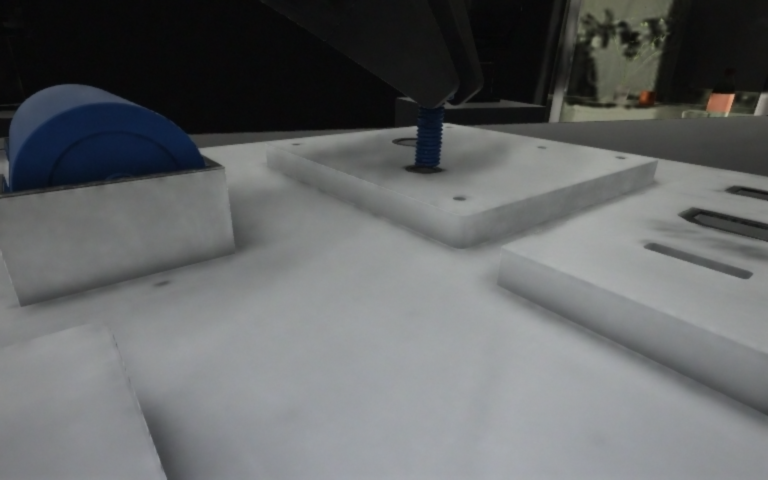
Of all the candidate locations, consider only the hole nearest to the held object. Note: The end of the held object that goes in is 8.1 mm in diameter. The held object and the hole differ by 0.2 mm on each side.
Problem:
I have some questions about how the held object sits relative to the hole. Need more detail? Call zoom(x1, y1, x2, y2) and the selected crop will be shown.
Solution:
zoom(360, 70, 480, 190)
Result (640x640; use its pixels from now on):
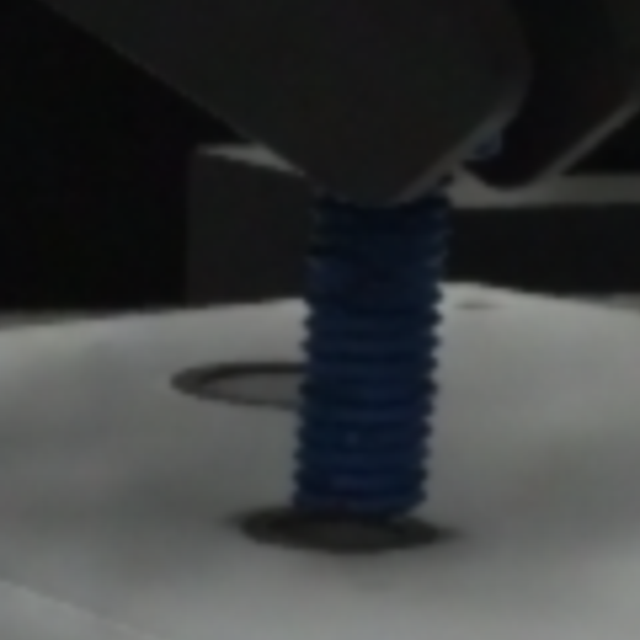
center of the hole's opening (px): [337, 528]
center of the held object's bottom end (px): [357, 503]
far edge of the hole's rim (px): [338, 511]
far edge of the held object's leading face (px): [358, 488]
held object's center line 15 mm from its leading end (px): [377, 242]
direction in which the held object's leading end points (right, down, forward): [-0.04, 0.92, 0.38]
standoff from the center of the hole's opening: 2.5 mm
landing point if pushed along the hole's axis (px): [355, 544]
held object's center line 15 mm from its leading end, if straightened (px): [372, 242]

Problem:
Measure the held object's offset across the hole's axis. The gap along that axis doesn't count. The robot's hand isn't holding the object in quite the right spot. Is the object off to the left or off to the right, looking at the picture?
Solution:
It's off to the right.

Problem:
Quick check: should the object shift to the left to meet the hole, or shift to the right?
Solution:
It should shift to the left.

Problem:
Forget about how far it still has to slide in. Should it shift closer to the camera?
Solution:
No

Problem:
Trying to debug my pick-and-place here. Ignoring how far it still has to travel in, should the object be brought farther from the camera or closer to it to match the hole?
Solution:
Farther
